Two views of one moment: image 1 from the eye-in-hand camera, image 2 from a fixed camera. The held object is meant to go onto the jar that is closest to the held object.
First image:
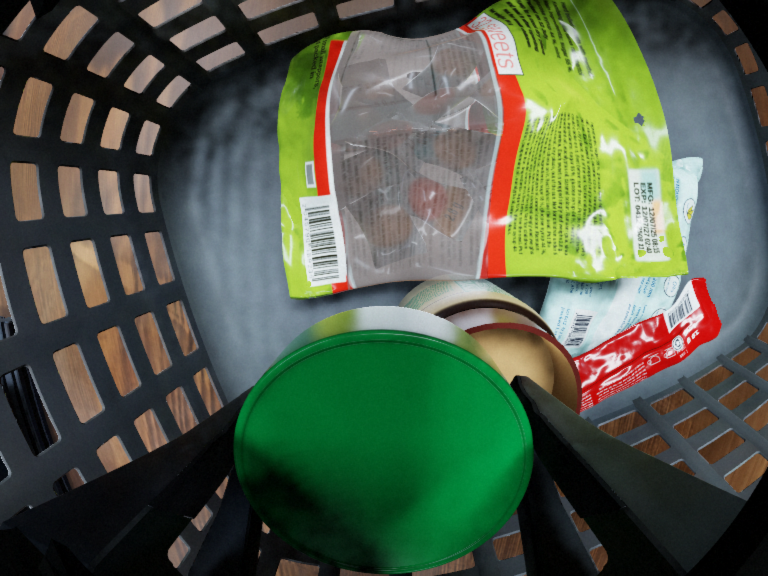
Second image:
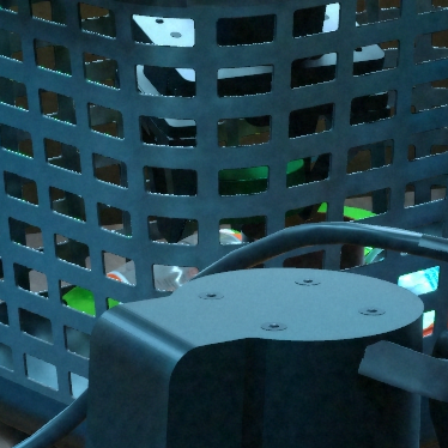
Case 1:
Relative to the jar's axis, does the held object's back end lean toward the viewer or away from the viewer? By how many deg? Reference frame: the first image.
1.7° toward
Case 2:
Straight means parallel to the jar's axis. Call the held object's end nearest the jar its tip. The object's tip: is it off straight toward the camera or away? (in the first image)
Away, by 1.7°.
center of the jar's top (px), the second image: (302, 227)
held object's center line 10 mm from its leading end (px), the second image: (236, 185)
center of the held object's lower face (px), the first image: (384, 431)
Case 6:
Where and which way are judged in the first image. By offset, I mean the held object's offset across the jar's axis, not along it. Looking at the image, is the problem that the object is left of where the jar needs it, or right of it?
It's left of it.
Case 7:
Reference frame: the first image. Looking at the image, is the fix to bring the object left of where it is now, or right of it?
The fix is to bring it right.
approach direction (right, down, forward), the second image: [-0.01, 0.96, 0.29]
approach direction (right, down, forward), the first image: [0.02, -0.17, 0.99]
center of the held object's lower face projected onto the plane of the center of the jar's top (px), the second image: (236, 233)
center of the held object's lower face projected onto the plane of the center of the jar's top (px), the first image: (385, 407)
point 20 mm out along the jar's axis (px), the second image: (302, 187)
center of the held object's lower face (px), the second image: (236, 206)
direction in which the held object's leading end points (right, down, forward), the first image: [0.03, -0.14, 0.99]
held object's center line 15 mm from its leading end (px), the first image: (382, 464)
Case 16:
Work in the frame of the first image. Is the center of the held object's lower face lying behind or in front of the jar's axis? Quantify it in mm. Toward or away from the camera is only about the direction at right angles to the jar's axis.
13 mm in front
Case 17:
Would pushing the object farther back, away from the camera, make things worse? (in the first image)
No
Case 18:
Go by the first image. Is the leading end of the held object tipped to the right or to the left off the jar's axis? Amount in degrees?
0.0°
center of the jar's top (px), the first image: (494, 417)
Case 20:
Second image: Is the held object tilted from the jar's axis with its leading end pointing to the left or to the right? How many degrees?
1.1° right
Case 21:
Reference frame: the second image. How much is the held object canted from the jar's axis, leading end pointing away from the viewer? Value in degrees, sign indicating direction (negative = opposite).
-1.3
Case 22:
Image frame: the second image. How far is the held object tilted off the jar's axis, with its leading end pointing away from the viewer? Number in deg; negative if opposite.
-1.3
